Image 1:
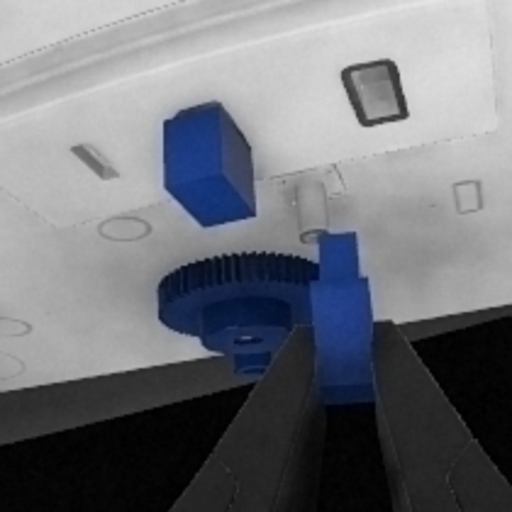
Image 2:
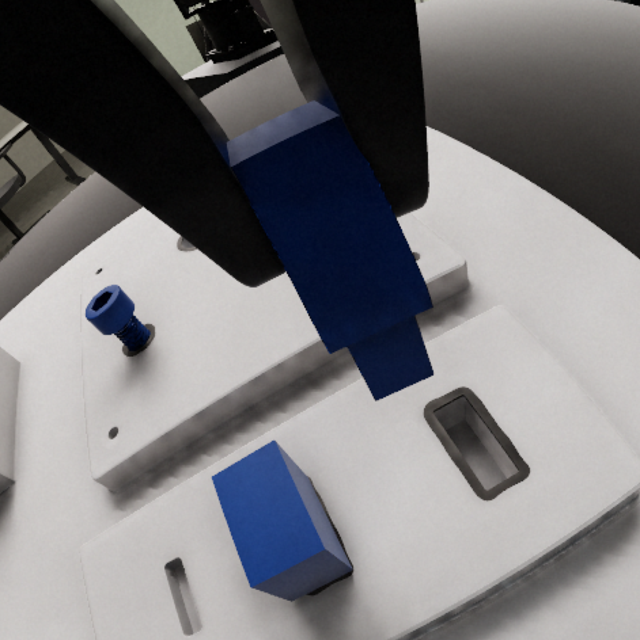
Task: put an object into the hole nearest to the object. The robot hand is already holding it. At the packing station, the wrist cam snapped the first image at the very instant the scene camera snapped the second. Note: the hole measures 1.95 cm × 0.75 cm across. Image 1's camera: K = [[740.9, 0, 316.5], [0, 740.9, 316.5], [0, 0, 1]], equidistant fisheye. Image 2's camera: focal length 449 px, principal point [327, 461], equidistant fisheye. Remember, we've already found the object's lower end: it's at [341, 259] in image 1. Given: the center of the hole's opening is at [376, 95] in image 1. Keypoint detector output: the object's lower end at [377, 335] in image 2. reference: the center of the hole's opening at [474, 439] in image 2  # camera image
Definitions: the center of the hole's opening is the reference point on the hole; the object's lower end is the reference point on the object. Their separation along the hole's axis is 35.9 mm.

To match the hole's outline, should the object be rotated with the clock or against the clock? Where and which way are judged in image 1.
against

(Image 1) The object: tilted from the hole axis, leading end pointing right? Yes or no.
yes

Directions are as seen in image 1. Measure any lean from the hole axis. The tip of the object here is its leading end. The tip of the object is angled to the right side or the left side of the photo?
It is angled to the right side.

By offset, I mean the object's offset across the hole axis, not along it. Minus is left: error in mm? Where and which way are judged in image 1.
-11 mm

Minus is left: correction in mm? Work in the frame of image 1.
11 mm

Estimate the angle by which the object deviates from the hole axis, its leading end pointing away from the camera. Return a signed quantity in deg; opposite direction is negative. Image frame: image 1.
7

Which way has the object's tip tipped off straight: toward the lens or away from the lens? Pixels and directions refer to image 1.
Away from the lens, by 7°.

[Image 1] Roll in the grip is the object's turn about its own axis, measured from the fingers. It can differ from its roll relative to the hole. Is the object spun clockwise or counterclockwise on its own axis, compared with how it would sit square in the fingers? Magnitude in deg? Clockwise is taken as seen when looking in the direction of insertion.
1° counterclockwise

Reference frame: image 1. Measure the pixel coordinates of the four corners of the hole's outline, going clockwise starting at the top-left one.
[349, 72], [386, 64], [401, 115], [367, 122]

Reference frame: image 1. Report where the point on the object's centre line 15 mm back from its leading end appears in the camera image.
[345, 333]

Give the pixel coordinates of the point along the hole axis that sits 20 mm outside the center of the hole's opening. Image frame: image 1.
[390, 177]

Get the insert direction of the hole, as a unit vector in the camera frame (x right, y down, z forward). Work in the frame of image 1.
[-0.10, -0.94, 0.32]

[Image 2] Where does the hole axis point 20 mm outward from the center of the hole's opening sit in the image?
[473, 378]

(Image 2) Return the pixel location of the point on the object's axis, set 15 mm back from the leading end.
[329, 230]

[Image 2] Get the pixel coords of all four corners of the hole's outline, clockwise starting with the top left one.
[431, 411], [463, 393], [520, 470], [486, 491]

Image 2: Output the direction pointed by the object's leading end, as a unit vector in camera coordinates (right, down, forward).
[0.38, 0.48, 0.79]

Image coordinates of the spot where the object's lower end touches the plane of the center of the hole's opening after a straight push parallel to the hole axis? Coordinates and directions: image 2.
[416, 460]

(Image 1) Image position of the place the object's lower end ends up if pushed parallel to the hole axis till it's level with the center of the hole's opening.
[321, 100]

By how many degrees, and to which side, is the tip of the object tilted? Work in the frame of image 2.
5° to the right

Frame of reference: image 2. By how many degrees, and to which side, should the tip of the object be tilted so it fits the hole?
5° to the left
